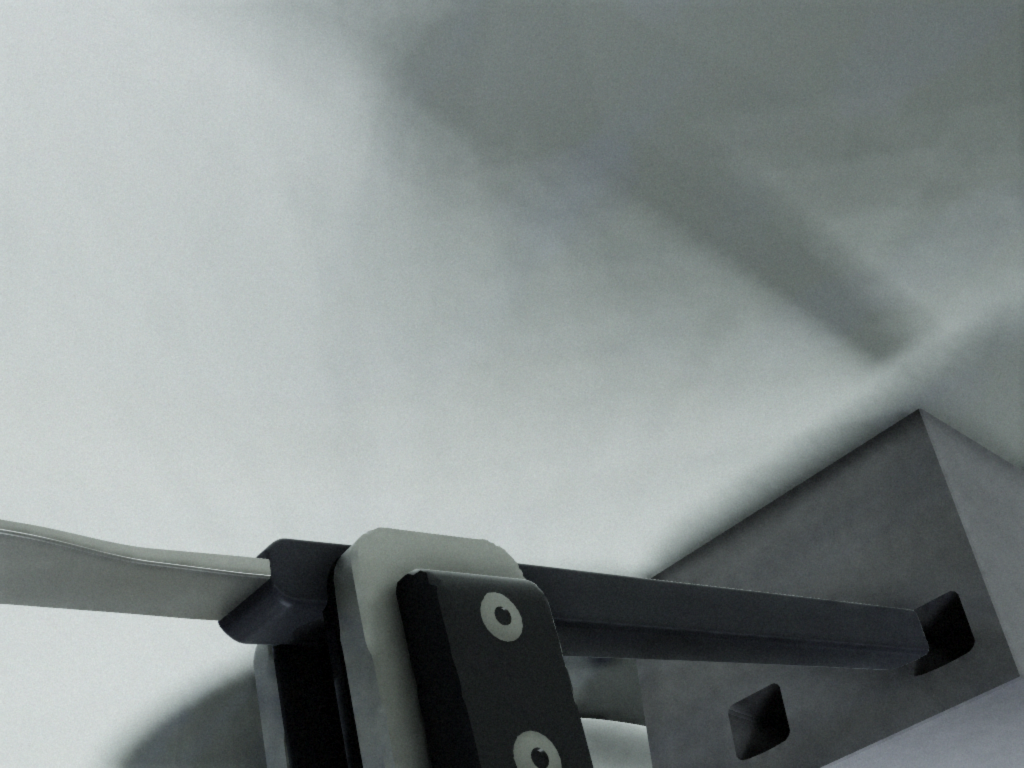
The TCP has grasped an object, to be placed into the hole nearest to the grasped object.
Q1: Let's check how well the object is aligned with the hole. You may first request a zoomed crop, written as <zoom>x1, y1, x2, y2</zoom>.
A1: <zoom>704, 448, 1024, 768</zoom>
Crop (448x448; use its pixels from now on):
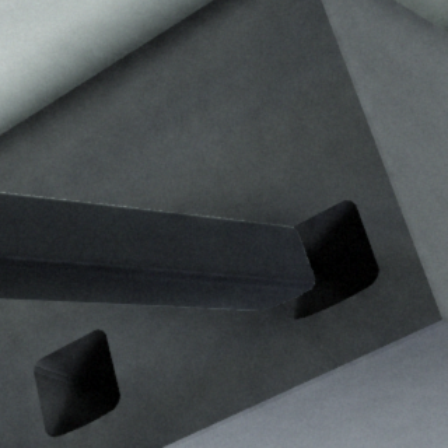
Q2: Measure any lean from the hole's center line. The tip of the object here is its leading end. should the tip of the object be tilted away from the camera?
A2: no
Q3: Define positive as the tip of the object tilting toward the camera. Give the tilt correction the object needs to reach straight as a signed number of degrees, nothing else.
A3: 6
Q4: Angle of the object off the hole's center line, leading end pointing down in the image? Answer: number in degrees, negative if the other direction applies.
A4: -11
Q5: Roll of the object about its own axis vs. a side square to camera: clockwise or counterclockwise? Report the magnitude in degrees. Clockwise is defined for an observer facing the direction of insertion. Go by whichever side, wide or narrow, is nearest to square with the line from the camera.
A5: 25° counterclockwise
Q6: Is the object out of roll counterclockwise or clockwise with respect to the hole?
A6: Clockwise
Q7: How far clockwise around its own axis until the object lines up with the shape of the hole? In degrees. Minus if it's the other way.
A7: -4
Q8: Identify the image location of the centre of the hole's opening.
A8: x=321, y=260
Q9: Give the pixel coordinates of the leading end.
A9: x=278, y=269
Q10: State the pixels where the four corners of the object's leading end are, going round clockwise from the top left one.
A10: x=236, y=251, x=297, y=223, x=322, y=288, x=259, y=315
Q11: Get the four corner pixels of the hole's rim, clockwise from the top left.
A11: x=264, y=241, x=352, y=195, x=383, y=281, x=290, y=326
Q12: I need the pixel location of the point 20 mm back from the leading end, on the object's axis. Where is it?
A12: x=168, y=260
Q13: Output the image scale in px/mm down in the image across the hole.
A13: 8.7
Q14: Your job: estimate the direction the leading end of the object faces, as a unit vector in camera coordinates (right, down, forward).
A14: [0.78, 0.18, 0.60]
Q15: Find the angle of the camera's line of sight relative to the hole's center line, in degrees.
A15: 36
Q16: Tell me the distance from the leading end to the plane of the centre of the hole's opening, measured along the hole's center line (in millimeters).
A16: 6.3
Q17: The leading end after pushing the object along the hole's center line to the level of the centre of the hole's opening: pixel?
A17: x=310, y=283
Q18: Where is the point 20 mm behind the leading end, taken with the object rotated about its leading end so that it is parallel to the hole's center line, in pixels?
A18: x=166, y=220
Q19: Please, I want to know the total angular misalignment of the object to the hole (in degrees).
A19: 12
